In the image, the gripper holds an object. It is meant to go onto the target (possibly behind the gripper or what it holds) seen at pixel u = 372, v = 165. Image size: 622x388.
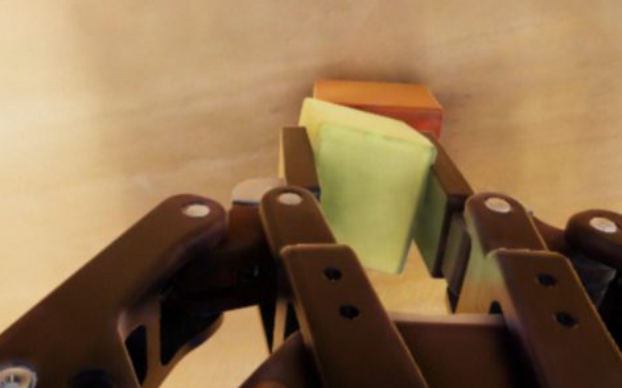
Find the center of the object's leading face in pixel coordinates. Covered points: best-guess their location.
[341, 163]
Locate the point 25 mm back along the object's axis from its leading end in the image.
[348, 192]
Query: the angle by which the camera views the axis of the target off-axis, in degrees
23°
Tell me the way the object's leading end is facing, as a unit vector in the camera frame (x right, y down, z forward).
[0.08, -0.25, 0.97]
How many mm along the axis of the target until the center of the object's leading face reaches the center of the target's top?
4.9 mm
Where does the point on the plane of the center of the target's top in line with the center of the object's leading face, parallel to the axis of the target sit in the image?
[340, 157]
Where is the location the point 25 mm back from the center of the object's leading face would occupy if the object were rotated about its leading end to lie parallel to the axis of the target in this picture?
[349, 200]
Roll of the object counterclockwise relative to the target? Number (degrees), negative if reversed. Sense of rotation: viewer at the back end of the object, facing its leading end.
-9
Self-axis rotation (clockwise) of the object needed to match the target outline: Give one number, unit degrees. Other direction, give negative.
-9
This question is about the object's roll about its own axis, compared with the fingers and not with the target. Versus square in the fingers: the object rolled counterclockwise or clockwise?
Clockwise
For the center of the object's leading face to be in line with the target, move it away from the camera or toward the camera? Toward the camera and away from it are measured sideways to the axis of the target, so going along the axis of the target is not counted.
Away
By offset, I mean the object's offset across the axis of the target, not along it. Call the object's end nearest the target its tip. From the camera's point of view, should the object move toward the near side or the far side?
Toward the far side.
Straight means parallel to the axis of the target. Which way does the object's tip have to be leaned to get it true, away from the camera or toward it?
Toward
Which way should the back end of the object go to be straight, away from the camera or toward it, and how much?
Away from the camera, 5 degrees.
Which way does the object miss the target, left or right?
left
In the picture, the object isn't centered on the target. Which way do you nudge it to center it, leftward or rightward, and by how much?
Rightward, 8.4 mm
